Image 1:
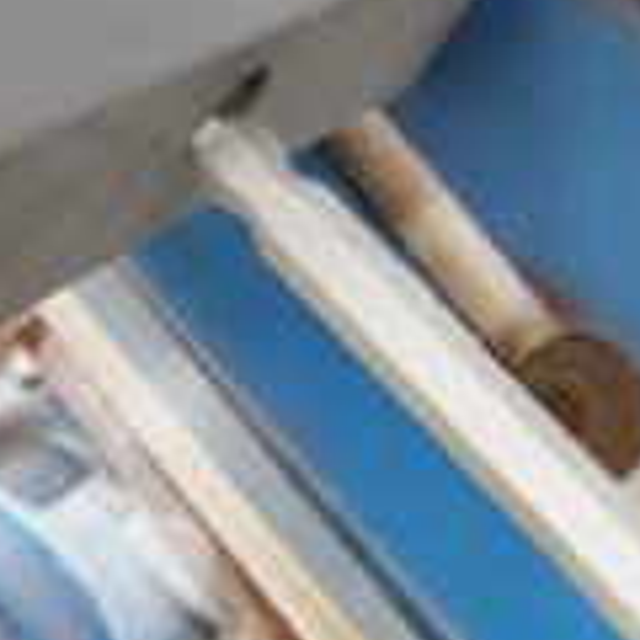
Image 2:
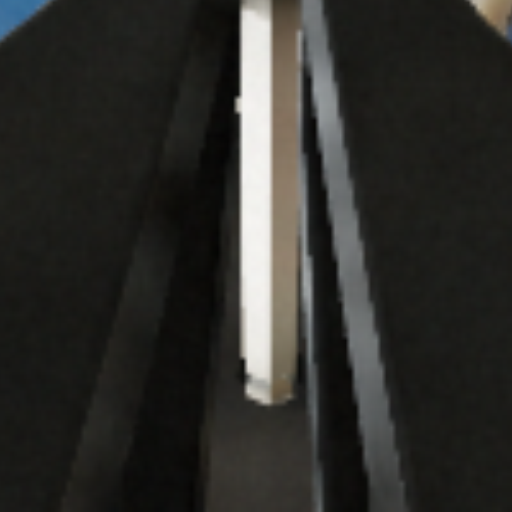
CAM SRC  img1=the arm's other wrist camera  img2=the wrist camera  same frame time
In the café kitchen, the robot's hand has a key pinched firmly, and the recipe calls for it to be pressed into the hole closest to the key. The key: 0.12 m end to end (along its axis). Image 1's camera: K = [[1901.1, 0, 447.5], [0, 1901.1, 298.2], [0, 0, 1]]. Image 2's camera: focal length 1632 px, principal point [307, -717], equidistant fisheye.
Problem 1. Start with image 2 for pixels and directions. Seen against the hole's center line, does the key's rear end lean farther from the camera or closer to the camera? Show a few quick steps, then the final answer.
If it were straight, the key would be seen about 34° from end-on
It's seen about 26° from end-on
Its rear end leans 34 - 26 = 8° closer to the camera, so its leading end points farther from the camera
Answer: Closer

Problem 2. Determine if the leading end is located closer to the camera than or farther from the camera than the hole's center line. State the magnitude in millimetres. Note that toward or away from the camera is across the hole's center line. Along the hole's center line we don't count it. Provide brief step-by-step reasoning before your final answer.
Image 2: leading end at [270, 390], hole at [270, 367]
Image 1: leading end at [209, 133], hole at [232, 110]
Let g be the gap along the axis, d the offset away from image 2's camera, and s the offset to the right in image 2
s ≈ 0.1 mm
In image 2 it looks -2.5 mm out along the axis: 0.58 g + 0.82 d = -2.5
In image 1 it looks -0.1 mm out along the axis: 0.97 g + 0.19 d + 0.13 s = -0.1
Solving: g = 0.6 mm, d = -3.4 mm
Answer: 3.4 mm closer

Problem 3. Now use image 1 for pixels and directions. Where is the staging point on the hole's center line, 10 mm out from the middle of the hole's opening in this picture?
[353, 215]

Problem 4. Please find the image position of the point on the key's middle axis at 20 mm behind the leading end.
[436, 367]

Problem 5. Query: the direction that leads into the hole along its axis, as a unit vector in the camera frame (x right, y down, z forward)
[-0.75, -0.65, 0.08]

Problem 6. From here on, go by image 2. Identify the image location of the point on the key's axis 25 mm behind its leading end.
[270, 277]

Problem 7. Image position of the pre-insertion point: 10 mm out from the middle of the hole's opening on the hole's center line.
[271, 313]

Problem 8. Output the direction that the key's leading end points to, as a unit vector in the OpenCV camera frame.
[-0.02, 0.90, 0.43]

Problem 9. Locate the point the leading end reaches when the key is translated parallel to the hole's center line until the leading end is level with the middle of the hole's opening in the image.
[270, 393]

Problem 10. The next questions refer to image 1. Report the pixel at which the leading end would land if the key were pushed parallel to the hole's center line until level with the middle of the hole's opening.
[202, 127]

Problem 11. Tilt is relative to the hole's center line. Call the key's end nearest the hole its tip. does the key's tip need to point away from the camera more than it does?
no
